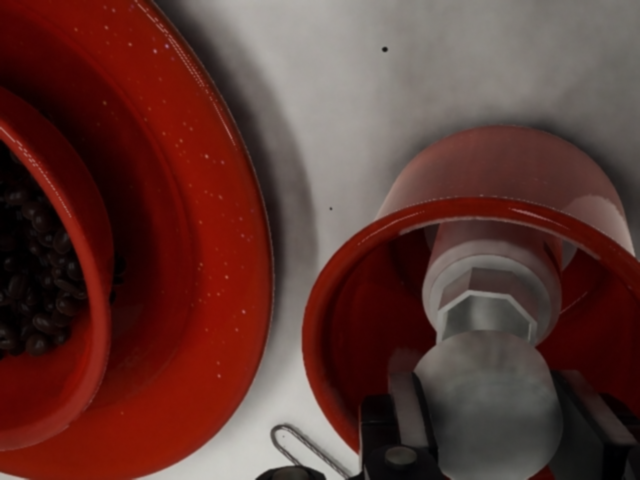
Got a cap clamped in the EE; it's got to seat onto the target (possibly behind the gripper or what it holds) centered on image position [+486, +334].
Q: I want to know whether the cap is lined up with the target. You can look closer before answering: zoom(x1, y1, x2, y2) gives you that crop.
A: zoom(340, 240, 570, 470)
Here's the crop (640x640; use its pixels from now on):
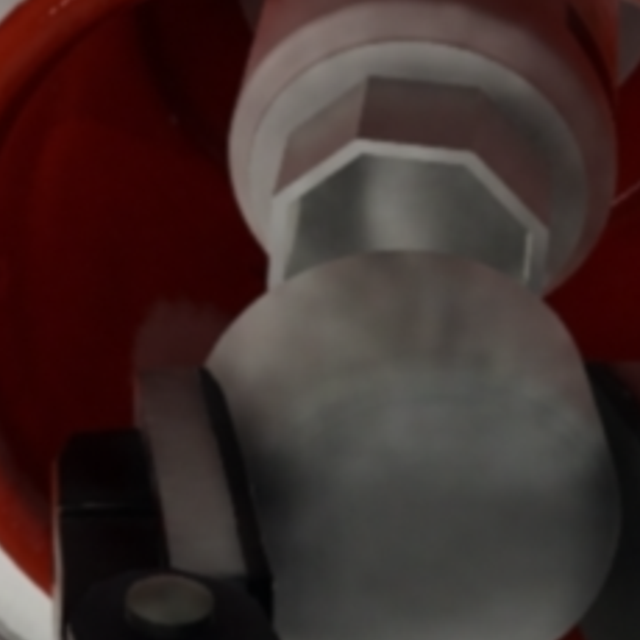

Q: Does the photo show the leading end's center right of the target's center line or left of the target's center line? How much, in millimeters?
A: Right, 0.3 mm

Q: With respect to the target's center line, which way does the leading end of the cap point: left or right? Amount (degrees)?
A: Left, 15°

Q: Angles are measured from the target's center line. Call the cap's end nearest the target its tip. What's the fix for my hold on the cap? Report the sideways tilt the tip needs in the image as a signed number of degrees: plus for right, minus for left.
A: 15°

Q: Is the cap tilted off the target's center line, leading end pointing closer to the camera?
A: No

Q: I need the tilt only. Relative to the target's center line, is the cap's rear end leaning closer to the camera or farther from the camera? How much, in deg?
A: Closer, 4°

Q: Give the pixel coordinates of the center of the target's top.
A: (406, 262)

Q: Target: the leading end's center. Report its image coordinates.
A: (388, 422)

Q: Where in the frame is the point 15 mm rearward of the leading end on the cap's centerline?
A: (425, 540)

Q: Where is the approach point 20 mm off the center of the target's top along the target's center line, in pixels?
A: (388, 393)

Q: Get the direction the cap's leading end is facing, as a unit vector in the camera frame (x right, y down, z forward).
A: [0.02, -0.39, 0.92]

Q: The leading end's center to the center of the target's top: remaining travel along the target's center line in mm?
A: 24.3 mm

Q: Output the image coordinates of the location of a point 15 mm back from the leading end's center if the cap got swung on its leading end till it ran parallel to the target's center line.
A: (371, 546)

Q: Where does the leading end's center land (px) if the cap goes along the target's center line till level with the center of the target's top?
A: (411, 259)
